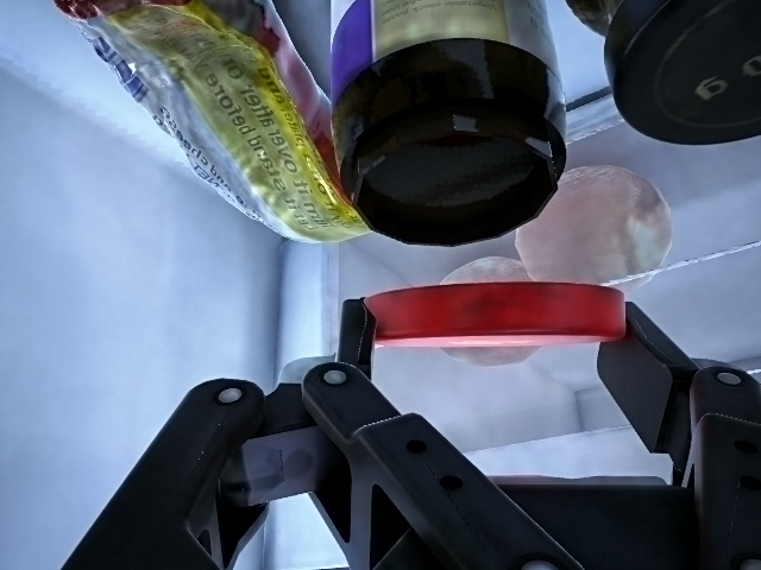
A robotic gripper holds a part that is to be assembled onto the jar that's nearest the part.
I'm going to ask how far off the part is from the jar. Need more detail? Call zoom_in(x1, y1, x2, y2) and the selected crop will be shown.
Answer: zoom_in(250, 0, 710, 460)
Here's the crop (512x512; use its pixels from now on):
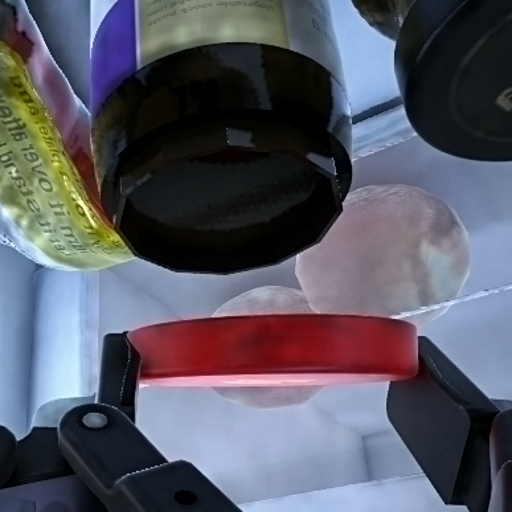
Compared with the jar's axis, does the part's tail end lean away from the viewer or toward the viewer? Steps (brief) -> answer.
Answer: If it were straight, the part would be seen about 66° from end-on
It's seen about 84° from end-on
Its tail end leans 84 - 66 = 18° away from the viewer, so its leading end points toward the viewer
Answer: Away
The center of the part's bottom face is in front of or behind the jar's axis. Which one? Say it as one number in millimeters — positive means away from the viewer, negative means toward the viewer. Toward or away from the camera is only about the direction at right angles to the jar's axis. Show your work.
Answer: Leading end at (266, 332), jar at (227, 219)
Gap along the axis ≈ 33.3 mm
Pushed straight on, it lands at (252, 210)
Its miss has a component of 5.5 px toward the viewer
Scale that way ≈ 2.23 px/mm
Offset = 5.5 / 2.23 = 2.5 mm
Answer: -2.5
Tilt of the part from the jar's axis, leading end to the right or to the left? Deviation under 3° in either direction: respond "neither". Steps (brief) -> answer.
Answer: Leading end at (266, 332)
10 mm back along its center line: (267, 376)
If it were straight, that would be at (271, 373)
The difference has a component of 3.4 px to the left
At about 4.54 px/mm, that's 3.4 / 4.54 = 0.7 mm
Its tail end leans asin(0.7 / 10) = 4° that way, so its leading end points to the right
Answer: Right
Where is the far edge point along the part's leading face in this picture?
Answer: (268, 345)
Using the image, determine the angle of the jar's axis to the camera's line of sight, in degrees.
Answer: 57°
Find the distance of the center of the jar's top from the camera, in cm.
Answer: 18.2 cm
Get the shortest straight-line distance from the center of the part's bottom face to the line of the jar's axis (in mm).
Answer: 6.9 mm
